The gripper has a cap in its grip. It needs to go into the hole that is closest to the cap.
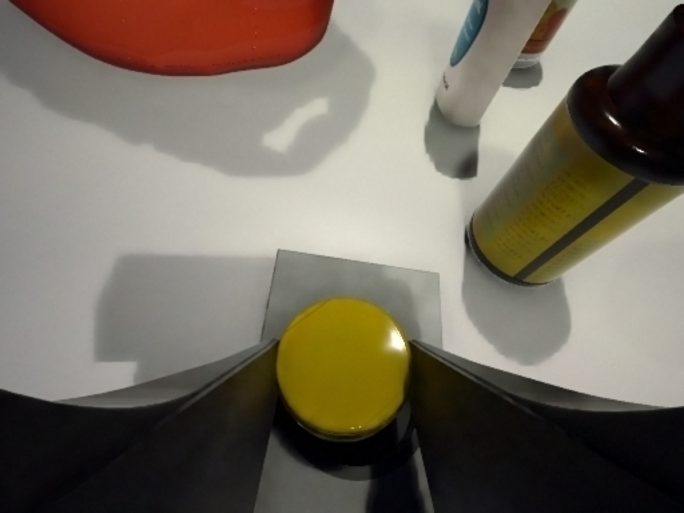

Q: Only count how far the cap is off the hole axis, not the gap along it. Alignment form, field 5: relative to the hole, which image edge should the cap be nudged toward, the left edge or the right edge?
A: Right edge
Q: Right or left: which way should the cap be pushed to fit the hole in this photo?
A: It should be pushed to the right.
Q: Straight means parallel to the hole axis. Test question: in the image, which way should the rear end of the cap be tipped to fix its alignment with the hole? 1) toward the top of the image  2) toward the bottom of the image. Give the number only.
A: 2
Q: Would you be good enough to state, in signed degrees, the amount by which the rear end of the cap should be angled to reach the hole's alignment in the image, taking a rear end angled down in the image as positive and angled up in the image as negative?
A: +2°
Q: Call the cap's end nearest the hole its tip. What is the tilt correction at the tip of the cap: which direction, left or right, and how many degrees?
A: Left, 8°
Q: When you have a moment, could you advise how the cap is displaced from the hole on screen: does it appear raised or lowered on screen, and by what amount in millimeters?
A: Raised, 4 mm
